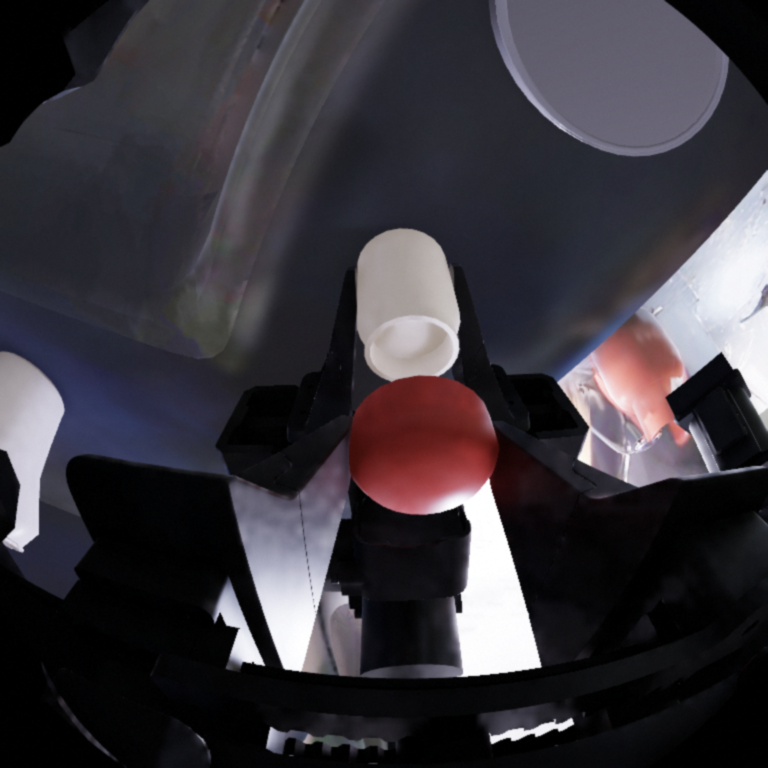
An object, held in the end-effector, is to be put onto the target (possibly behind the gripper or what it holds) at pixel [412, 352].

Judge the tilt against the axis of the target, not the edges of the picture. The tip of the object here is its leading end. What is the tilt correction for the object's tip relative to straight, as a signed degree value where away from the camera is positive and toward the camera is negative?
-15°
